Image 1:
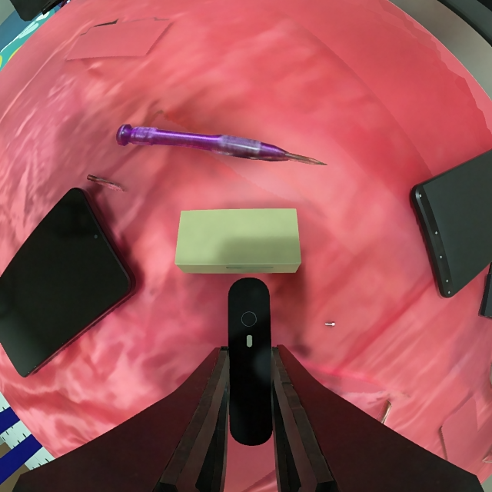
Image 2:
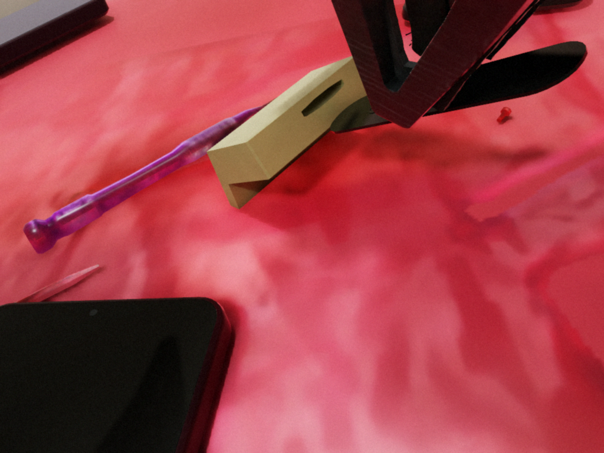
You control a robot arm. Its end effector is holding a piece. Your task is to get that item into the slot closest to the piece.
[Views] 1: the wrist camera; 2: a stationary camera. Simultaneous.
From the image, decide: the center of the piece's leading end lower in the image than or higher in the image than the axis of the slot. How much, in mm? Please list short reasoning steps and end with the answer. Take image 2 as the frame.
Leading end at (338,117), slot at (323,97)
Gap along the axis ≈ 2.3 mm
Pushed straight in, it lands at (333,118)
Its miss has a component of 22.8 px toward the bottom of the picture
Scale that way ≈ 3.41 px/mm
Offset = 22.8 / 3.41 = 6.7 mm
Answer: Lower, 6.7 mm
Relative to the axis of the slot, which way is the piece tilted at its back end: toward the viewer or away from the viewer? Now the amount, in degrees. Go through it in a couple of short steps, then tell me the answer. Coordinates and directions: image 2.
If it were straight, the piece would be seen about 40° from end-on
It's seen about 41° from end-on
Its back end leans 41 - 40 = 1° away from the viewer, so its leading end points toward the viewer
Answer: Away, 1°
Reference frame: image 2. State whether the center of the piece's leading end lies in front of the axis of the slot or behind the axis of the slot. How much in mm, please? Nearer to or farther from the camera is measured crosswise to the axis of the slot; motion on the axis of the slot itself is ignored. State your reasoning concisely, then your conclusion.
Image 2: leading end at (338,117), slot at (323,97)
Image 1: leading end at (248,277), slot at (249,267)
Let g be the gap along the axis, d the offset away from image 2's camera, and s the offset downward in image 2
s ≈ 6.7 mm
In image 2 it looks 2.5 mm out along the axis: 0.63 g + 0.78 d - 0.02 s = 2.5
In image 1 it looks 4.2 mm out along the axis: 0.95 g + 0.1 d + 0.28 s = 4.2
Solving: g = 2.3 mm, d = 1.5 mm
Answer: Behind, 1.5 mm
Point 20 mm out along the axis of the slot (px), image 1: (249,317)
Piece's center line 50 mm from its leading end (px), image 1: (250,396)
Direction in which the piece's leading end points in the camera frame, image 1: [-0.02, -0.93, 0.37]
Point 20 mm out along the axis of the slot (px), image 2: (368,84)
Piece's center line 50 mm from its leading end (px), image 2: (480,84)
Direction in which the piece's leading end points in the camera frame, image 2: [-0.59, -0.01, 0.81]
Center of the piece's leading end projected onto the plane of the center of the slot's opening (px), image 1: (248,272)
